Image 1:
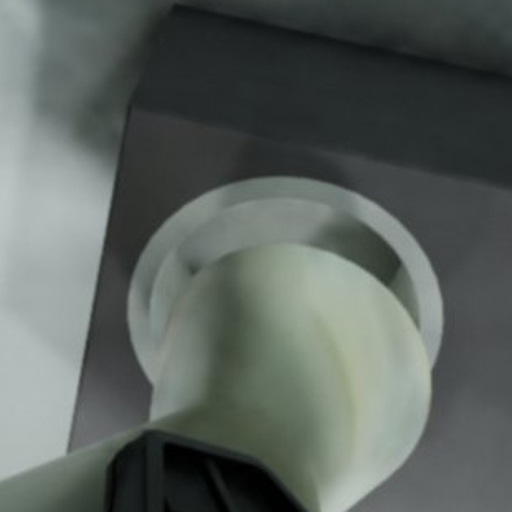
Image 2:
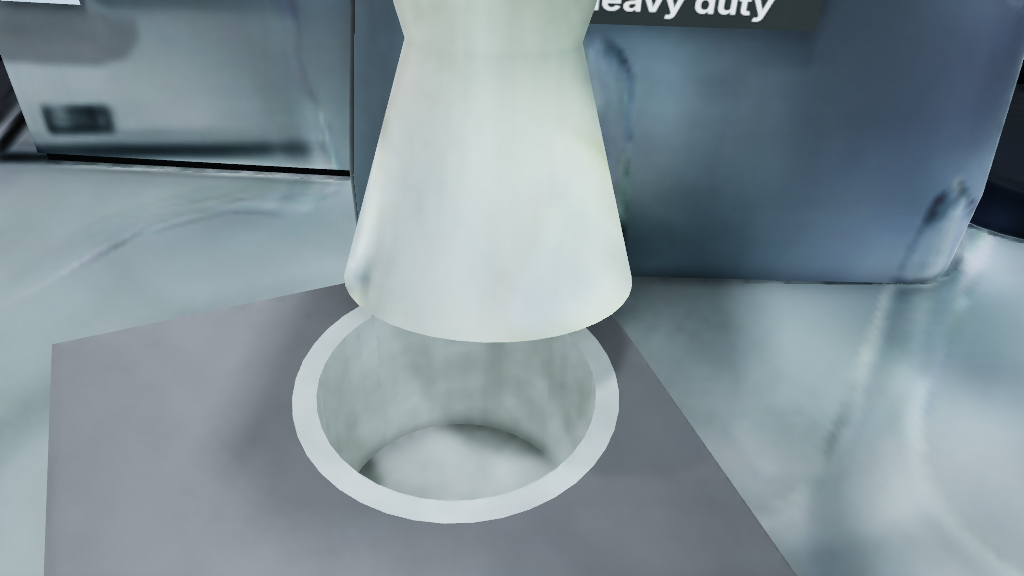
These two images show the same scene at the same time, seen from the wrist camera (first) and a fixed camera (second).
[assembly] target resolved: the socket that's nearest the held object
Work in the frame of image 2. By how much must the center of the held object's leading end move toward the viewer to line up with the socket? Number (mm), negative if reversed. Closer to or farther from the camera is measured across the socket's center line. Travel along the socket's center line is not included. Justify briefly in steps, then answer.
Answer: Image 2: leading end at x=489, y=270, socket at x=457, y=384
Image 1: leading end at x=290, y=376, socket at x=283, y=321
Let g be the gap along the axis, d the offset away from image 2's camera, and s the offset to the right in image 2
s ≈ 5.1 mm
In image 2 it looks 17.4 mm out along the axis: 0.69 g + 0.73 d - 0.02 s = 17.4
In image 1 it looks 8.5 mm out along the axis: 0.5 g - 0.39 d - 0.77 s = 8.5
Solving: g = 25.1 mm, d = 0.3 mm
=> 0.3
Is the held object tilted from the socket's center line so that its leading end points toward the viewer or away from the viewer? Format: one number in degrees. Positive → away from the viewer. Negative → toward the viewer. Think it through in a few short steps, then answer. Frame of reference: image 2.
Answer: If it were straight, the held object would be seen about 51° from end-on
It's seen about 65° from end-on
Its tail end leans 65 - 51 = 14° away from the viewer, so its leading end points toward the viewer
=> -14
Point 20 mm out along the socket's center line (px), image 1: x=278, y=383
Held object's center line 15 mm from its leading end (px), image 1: x=267, y=418
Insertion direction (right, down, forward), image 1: [0.08, -0.39, 0.92]
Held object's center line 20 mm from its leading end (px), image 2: x=491, y=145
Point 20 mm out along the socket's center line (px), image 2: x=456, y=297
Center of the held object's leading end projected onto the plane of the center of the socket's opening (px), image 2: x=486, y=382
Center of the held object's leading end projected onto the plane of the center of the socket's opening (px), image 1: x=296, y=298
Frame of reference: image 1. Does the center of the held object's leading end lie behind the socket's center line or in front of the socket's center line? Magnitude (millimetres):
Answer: 4.7 mm in front
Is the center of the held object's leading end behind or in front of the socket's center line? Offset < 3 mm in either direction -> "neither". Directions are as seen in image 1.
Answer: In front
